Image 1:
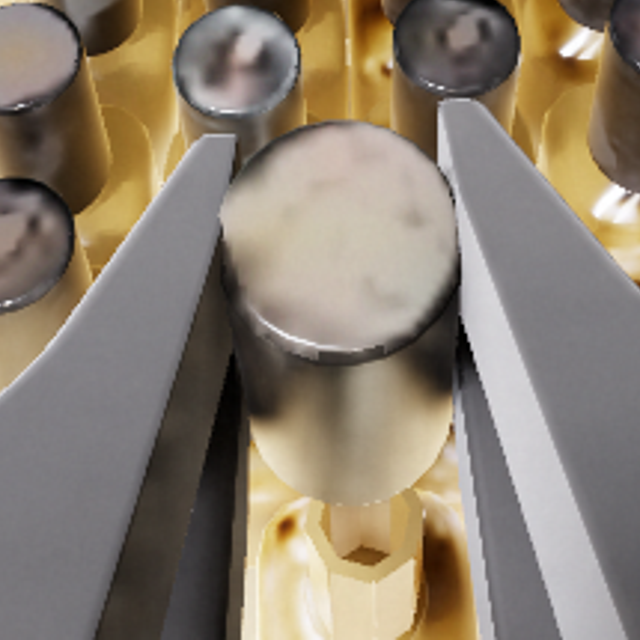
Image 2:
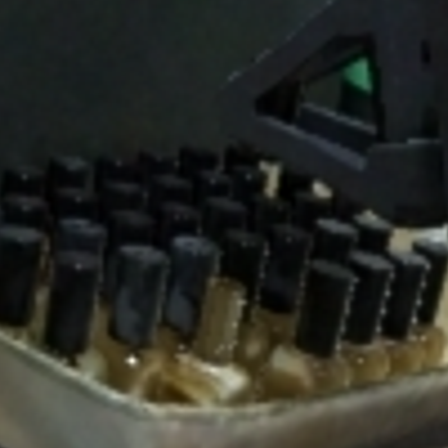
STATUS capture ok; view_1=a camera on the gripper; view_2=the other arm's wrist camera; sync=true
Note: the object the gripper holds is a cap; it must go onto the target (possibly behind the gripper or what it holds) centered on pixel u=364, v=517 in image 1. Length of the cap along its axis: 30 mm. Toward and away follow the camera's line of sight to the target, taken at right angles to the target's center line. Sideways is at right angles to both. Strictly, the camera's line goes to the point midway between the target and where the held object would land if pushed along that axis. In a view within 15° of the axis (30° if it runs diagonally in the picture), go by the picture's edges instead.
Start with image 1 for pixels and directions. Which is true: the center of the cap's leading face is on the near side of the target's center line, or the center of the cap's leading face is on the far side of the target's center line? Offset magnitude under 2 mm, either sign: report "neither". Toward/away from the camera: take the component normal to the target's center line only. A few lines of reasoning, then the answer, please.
Image 1: bottom at [350, 397], target at [364, 517]
Image 2: bottom at [261, 156], target at [226, 285]
Let g be the gap along the axis, d the offset away from image 1's camera, and s the offset to the right in image 1
s ≈ -0.9 mm
In image 1 it looks 8.0 mm out along the axis: 0.28 g + 0.96 d + 0.01 s = 8.0
In image 2 it looks 40.5 mm out along the axis: 0.95 g + 0.18 d + 0.26 s = 40.5
Solving: g = 43.7 mm, d = -4.4 mm
Final answer: Near side
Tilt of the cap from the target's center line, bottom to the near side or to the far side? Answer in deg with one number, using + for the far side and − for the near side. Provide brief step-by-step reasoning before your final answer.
If it were straight, the cap would be seen about 20° from end-on
It's seen about 19° from end-on
Its top leans 20 - 19 = 1° to the near side, so its bottom points to the far side
Final answer: 1
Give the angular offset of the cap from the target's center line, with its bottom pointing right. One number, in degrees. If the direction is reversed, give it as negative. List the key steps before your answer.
Bottom at [350, 397]
20 mm back along its center line: [343, 291]
If it were straight, that would be at [345, 284]
The difference has a component of 2.3 px left
At about 15.02 px/mm, that's 2.3 / 15.02 = 0.2 mm
Its top leans asin(0.2 / 20) = 1° that way, so its bottom points right
Final answer: 1
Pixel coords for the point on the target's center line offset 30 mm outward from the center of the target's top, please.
[361, 403]
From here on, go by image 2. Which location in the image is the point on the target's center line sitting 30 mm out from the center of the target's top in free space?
[244, 194]
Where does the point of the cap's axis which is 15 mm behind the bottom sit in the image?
[270, 109]
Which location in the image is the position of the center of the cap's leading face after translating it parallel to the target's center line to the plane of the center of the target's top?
[236, 290]
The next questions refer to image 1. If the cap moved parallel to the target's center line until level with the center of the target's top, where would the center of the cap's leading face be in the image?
[356, 567]
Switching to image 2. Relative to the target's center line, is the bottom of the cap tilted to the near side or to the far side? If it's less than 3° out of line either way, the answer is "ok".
ok
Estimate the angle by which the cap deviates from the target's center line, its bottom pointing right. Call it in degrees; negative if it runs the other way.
-1
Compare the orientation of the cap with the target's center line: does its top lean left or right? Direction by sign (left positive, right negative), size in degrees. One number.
-1
